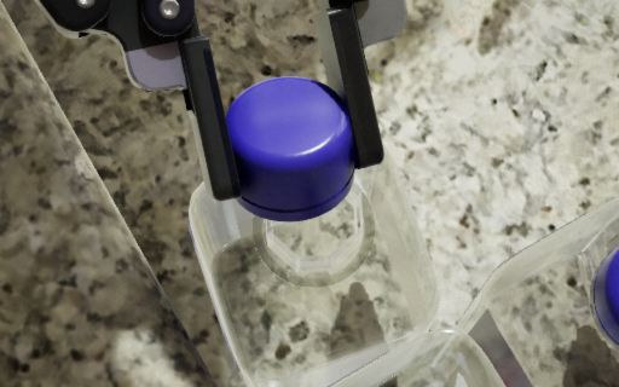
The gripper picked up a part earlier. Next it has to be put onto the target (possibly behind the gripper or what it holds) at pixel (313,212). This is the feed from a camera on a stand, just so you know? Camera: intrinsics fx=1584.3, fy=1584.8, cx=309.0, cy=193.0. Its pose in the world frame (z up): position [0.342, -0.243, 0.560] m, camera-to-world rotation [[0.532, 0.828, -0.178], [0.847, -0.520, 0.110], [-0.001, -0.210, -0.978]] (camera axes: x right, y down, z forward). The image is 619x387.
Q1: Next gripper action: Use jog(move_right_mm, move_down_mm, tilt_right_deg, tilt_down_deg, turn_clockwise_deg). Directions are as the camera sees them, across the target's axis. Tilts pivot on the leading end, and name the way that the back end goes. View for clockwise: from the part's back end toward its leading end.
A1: jog(5.4, 7.7, 3, 29, 0)
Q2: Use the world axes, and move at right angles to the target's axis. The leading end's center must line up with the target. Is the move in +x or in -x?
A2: +x
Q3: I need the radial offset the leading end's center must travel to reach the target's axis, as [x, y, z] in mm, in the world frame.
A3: [9.4, 0.5, 0.0]
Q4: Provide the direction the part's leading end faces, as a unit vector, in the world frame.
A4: [0.44, -0.22, -0.87]
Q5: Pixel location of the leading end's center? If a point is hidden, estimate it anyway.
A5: (291, 173)
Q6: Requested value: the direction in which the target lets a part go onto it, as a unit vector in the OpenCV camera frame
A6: [0.00, 0.21, 0.98]
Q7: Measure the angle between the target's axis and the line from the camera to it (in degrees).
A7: 11.4°
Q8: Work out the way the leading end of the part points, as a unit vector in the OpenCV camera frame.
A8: [0.05, 0.66, 0.75]
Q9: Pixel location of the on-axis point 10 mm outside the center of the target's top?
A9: (313, 204)
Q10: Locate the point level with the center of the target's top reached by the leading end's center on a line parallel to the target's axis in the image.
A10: (291, 182)
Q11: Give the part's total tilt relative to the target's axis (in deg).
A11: 29.6°
